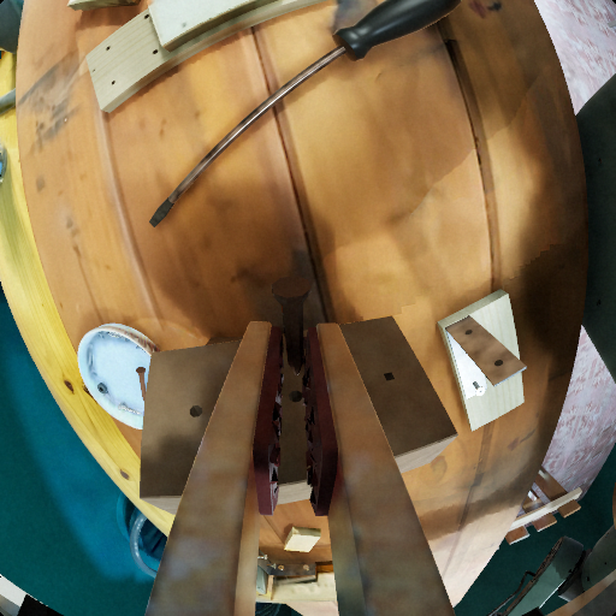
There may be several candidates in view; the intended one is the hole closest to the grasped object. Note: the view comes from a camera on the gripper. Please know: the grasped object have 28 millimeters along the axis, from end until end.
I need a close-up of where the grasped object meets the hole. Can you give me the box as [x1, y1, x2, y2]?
[130, 210, 410, 490]
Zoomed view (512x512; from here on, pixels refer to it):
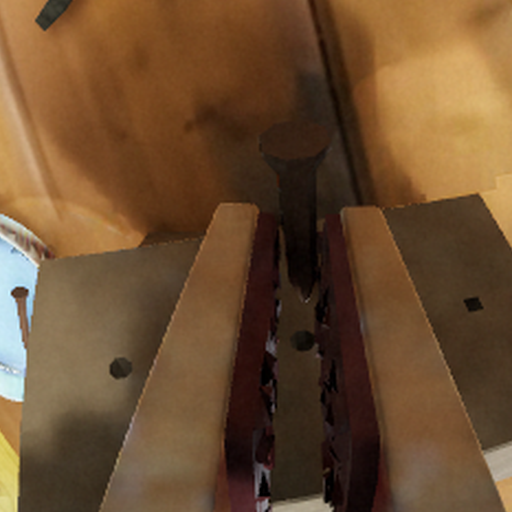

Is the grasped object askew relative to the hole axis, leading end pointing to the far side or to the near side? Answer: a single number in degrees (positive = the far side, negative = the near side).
-5.2

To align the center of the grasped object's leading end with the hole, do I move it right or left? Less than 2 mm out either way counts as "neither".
neither

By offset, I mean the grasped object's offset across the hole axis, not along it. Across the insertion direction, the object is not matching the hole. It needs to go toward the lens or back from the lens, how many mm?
Back from the lens, 10 mm.

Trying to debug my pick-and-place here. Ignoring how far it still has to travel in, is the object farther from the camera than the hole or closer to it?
Closer
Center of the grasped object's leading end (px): (304,299)
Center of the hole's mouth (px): (302,340)
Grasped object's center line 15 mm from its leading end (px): (299,223)
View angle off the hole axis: 30.7°
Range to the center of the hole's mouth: 11.0 cm
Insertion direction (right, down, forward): [-0.01, 0.74, 0.67]
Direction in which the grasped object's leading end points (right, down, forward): [0.02, 0.80, 0.61]
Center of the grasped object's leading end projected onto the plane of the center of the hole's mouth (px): (307,386)
